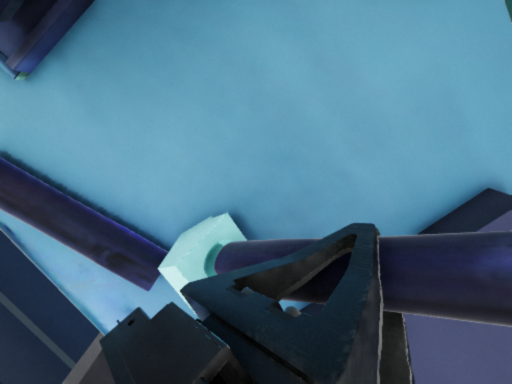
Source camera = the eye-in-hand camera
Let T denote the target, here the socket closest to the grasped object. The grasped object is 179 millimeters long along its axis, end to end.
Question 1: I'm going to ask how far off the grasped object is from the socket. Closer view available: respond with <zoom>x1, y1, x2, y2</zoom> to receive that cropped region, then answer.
<zoom>170, 74, 480, 384</zoom>
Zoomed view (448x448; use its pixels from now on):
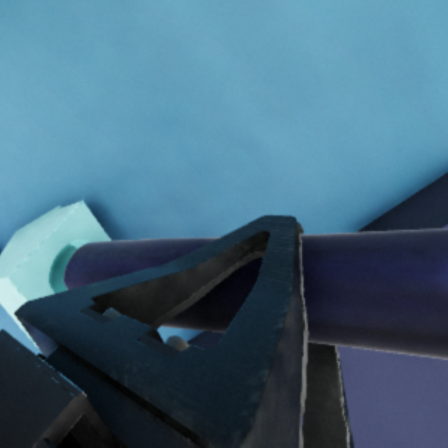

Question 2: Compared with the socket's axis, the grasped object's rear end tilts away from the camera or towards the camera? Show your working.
Leading end at [89, 278]
50 mm back along its center line: [178, 281]
If it were straight, that would be at [170, 269]
The difference has a component of 7.1 px away from the camera
At about 1.64 px/mm, that's 7.1 / 1.64 = 4.3 mm
Its rear end leans asin(4.3 / 50) = 5° that way, so its leading end points towards the camera
Answer: away

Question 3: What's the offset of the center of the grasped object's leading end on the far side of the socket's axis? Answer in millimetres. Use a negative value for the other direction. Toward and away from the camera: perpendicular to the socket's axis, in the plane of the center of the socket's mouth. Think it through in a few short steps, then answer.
Leading end at [89, 278], socket at [82, 279]
Gap along the axis ≈ 5.8 mm
Pushed straight in, it lands at [82, 279]
Its miss has a component of 0.3 px towards the camera
Scale that way ≈ 1.65 px/mm
Offset = 0.3 / 1.65 = 0.2 mm
Answer: -0.2

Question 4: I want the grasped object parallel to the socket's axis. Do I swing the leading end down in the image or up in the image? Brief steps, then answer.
Leading end at [89, 278]
50 mm back along its center line: [178, 281]
If it were straight, that would be at [170, 269]
The difference has a component of 13.8 px down in the image
At about 2.69 px/mm, that's 13.8 / 2.69 = 5.1 mm
Its rear end leans asin(5.1 / 50) = 6° that way, so its leading end points up in the image
Answer: down

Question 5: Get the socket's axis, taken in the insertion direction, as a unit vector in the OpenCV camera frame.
[-0.68, 0.27, 0.68]

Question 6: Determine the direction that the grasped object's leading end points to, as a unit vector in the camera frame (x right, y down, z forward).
[-0.75, 0.16, 0.64]

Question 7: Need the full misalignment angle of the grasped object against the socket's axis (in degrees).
8

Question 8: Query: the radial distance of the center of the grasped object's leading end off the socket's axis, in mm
0.2
